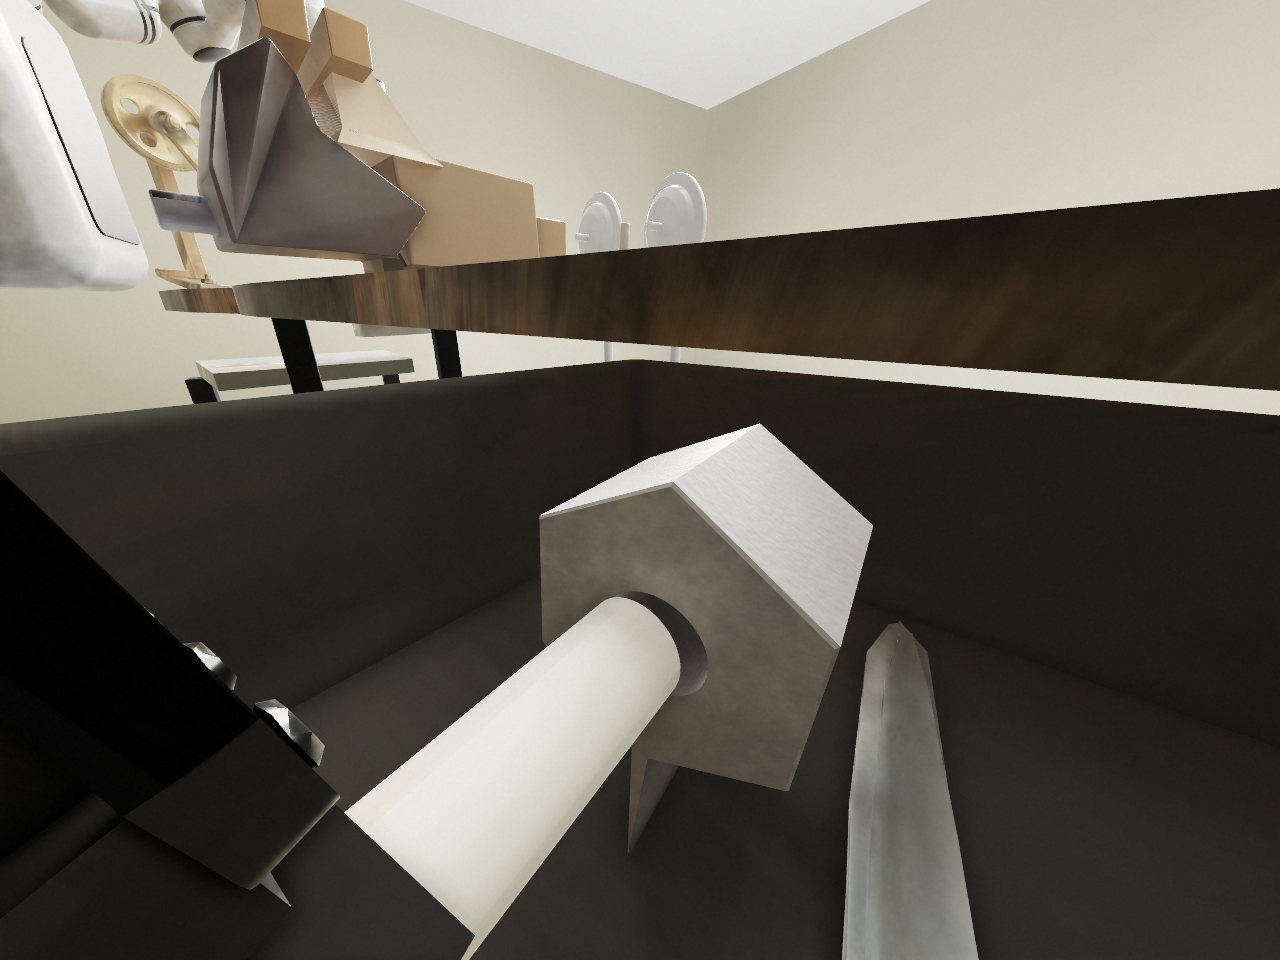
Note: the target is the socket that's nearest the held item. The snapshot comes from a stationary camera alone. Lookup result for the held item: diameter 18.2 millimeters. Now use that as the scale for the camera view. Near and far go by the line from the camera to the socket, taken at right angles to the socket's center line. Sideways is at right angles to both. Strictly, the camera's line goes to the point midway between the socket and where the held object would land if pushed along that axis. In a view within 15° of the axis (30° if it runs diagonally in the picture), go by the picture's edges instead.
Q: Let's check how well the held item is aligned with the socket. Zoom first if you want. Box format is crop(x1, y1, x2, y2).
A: crop(340, 400, 800, 860)
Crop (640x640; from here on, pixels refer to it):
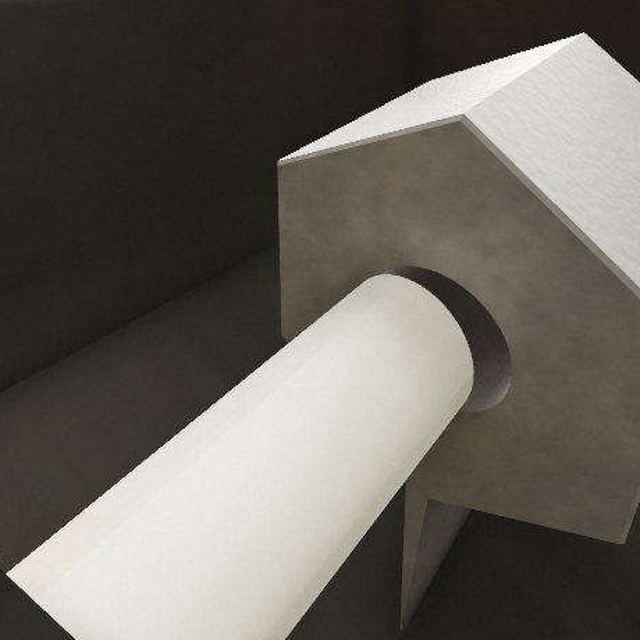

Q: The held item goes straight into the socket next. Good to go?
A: No. Swing the held item's rear end 2° right, pivoting on its leading end. Shift the held item 2.0 mm right and 1.4 mm to the far side. Then push it straight in.
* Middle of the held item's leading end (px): (410, 342)
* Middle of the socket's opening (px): (434, 339)
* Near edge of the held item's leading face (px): (444, 301)
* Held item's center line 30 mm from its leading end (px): (201, 553)
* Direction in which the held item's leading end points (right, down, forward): [0.56, -0.27, 0.79]
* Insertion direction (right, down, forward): [0.54, -0.31, 0.78]

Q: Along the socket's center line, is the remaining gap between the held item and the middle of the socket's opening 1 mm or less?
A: No
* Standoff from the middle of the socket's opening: 4.0 mm
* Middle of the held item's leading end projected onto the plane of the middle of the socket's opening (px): (427, 322)
